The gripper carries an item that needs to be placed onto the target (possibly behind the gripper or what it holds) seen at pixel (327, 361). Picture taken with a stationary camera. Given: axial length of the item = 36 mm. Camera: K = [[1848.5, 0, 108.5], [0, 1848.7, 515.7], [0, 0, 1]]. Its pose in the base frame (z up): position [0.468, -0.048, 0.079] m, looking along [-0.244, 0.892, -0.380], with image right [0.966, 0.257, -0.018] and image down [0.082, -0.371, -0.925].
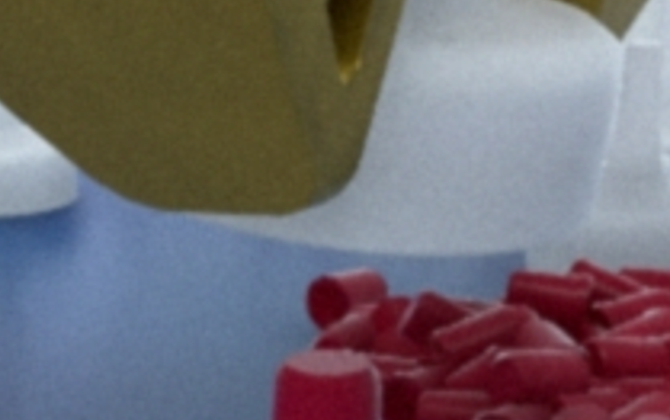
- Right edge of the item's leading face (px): [593, 204]
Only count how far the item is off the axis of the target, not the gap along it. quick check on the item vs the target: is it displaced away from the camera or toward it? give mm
away from the camera, 1.1 mm
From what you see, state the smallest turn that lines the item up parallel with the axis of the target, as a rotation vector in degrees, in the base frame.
[-3, -7, 0]
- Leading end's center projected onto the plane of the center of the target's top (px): [344, 357]
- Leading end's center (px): [350, 176]
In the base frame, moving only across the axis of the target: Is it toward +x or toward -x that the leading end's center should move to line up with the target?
-x
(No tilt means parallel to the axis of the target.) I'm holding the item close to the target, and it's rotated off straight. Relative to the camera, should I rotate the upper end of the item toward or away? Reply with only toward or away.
away
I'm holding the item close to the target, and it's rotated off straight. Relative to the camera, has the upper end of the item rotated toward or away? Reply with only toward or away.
toward
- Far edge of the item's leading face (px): [352, 117]
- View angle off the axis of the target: 72 deg
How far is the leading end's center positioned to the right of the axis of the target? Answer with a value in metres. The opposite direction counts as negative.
0.0012
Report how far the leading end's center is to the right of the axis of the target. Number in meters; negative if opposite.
0.0012
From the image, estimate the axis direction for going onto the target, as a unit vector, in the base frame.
[0.00, 0.00, -1.00]
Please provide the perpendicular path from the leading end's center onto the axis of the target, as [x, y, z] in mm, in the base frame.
[-1.0, -1.3, 0.0]
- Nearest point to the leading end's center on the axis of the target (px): [332, 180]
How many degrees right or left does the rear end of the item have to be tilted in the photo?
6° left.
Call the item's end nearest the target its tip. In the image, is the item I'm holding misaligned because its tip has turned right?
No
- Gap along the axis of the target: 0.0126 m
